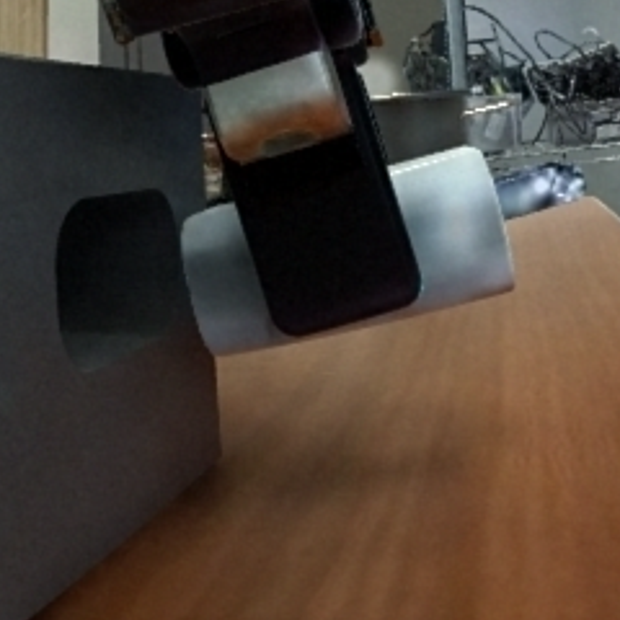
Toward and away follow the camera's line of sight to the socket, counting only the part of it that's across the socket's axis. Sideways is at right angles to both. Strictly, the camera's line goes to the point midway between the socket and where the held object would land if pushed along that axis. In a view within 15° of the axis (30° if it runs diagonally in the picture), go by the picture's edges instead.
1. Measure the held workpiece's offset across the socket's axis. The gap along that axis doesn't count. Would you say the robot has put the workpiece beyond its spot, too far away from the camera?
Yes
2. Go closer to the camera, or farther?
Closer.
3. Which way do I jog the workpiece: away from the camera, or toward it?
toward
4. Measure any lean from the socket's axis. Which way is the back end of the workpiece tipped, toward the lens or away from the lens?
Away from the lens
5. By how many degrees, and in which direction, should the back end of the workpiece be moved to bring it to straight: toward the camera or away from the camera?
8.2°, toward the camera
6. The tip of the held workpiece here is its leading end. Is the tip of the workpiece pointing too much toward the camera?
Yes
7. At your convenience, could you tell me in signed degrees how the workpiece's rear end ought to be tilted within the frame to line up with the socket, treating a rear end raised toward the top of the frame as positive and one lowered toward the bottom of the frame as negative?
-11.7°
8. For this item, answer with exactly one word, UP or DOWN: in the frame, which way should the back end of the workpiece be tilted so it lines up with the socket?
DOWN
